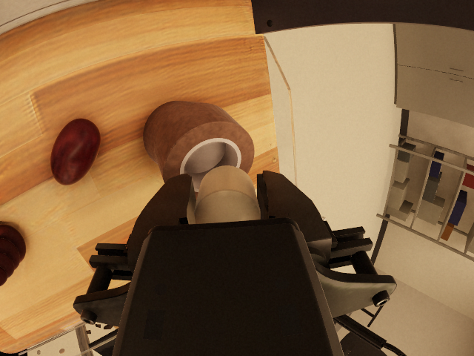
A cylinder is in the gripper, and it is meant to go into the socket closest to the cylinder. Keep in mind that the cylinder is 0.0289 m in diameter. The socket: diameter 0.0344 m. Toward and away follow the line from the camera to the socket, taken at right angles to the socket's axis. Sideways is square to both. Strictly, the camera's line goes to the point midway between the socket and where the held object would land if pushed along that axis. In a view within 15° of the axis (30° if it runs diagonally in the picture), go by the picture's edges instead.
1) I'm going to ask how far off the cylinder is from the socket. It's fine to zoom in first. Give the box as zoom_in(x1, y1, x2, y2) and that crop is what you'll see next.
zoom_in(120, 100, 280, 260)
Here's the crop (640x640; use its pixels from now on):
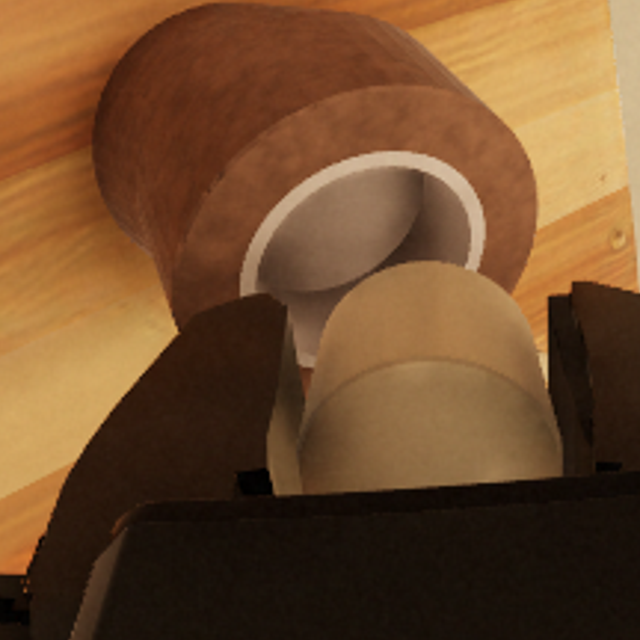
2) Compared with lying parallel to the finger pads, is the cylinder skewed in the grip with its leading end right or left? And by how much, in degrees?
0°
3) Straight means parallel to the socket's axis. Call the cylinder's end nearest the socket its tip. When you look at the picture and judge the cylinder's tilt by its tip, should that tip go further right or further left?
The tip should go further left.
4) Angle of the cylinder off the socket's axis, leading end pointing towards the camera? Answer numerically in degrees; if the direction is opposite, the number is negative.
-28
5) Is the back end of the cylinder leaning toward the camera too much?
Yes
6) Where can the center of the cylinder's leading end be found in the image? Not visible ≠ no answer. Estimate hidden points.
(427, 361)
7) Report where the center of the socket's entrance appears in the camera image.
(367, 267)
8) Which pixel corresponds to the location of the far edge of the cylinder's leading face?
(469, 447)
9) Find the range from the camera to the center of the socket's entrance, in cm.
14.0 cm
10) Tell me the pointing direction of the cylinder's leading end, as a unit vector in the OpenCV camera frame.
[-0.05, -0.38, 0.93]
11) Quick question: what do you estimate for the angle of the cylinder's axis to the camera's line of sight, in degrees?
25
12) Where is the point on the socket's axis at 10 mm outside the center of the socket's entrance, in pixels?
(393, 307)
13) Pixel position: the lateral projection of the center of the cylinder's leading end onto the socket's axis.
(426, 359)
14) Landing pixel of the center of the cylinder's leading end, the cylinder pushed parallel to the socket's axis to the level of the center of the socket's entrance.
(368, 270)
